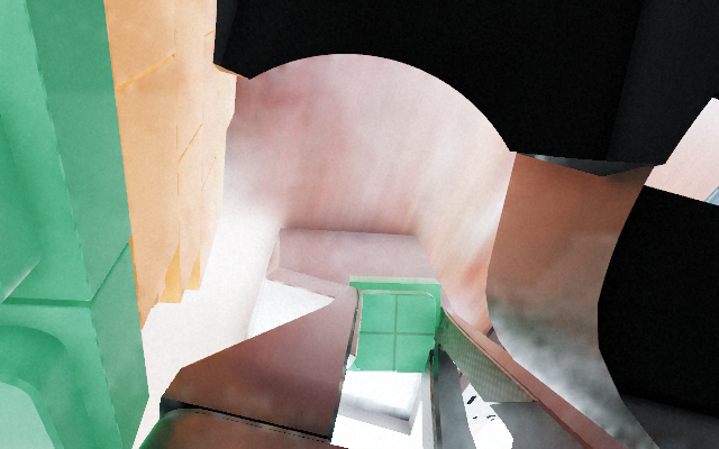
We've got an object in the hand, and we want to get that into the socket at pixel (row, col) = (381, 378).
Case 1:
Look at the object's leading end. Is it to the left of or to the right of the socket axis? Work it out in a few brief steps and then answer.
Leading end at (390, 318), socket at (378, 381)
Gap along the axis ≈ 3.5 mm
Pushed straight in, it lands at (390, 315)
Its miss has a component of 14.6 px right
Scale that way ≈ 2.61 px/mm
Offset = 14.6 / 2.61 = 5.6 mm
Final answer: Right

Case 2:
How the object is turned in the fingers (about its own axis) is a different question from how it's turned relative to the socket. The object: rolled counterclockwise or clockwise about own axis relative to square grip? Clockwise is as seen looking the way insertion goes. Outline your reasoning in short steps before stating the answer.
Across its leading end, its midline runs from (348, 317) to (433, 319)
Square in the fingers, that would run from (349, 308) to (431, 328)
So it's rolled about 12° counterclockwise
Final answer: Counterclockwise

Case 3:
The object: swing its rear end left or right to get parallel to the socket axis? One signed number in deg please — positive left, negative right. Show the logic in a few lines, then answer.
Leading end at (390, 318)
10 mm back along its center line: (393, 328)
If it were straight, that would be at (391, 329)
The difference has a component of 2.0 px right
At about 2.95 px/mm, that's 2.0 / 2.95 = 0.7 mm
Its rear end leans asin(0.7 / 10) = 4° that way, so its leading end points left
Final answer: +4

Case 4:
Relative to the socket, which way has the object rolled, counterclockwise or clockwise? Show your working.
Across its leading end, its midline runs from (348, 317) to (433, 319)
Matched to the socket, that would run from (349, 308) to (431, 329)
So it's rolled about 13° counterclockwise
Final answer: Counterclockwise

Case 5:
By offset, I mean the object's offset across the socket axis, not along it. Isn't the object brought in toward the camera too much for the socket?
Yes

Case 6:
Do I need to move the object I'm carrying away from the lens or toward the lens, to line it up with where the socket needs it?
I need to move it away from the lens.

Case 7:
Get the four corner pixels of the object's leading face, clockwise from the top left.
(349, 275), (434, 278), (431, 361), (347, 358)

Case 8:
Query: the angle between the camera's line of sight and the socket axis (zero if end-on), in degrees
30

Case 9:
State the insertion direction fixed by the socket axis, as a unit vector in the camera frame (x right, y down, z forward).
[0.06, -0.08, 0.99]

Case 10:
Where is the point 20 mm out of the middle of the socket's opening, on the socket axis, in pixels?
(378, 414)

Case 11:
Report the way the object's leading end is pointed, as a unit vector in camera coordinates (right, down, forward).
[-0.01, -0.06, 1.00]

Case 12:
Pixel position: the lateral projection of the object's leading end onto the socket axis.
(378, 386)
